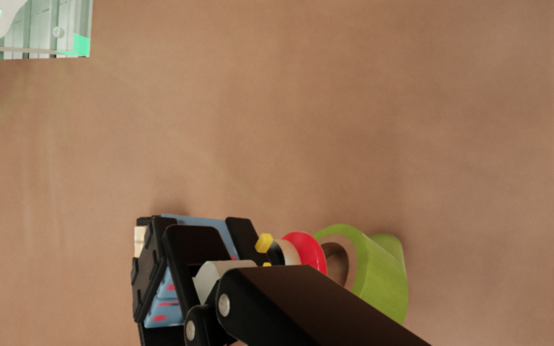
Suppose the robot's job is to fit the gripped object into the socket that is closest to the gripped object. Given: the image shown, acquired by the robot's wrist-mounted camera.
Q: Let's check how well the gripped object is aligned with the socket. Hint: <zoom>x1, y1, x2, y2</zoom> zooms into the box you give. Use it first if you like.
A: <zoom>60, 36, 370, 346</zoom>
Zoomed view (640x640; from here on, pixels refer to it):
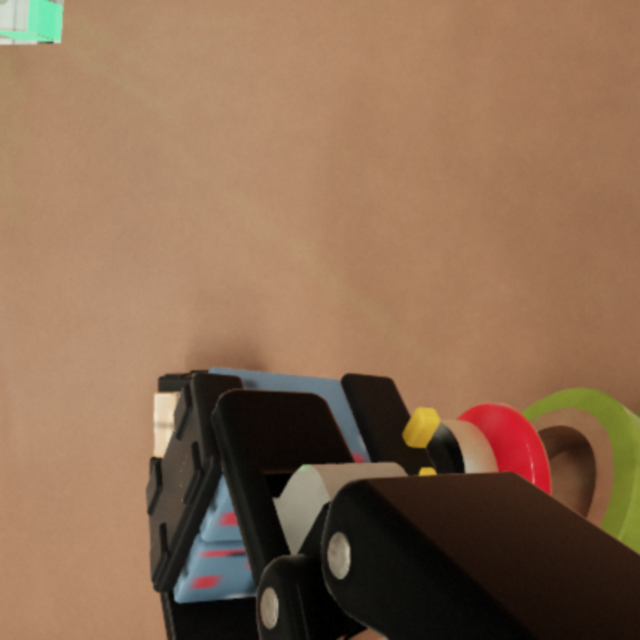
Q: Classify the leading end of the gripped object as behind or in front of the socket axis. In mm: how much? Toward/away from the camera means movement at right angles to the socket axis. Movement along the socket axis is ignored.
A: 0.5 mm behind
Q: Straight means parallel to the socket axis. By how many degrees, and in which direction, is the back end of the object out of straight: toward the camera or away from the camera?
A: 11°, toward the camera
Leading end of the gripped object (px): [504, 483]
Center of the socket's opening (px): [531, 500]
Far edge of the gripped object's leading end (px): [462, 462]
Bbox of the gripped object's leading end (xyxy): [461, 409, 556, 563]
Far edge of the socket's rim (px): [493, 476]
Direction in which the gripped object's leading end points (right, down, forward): [0.82, 0.17, 0.55]
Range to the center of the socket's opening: 18.3 cm
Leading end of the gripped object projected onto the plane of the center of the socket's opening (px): [530, 500]
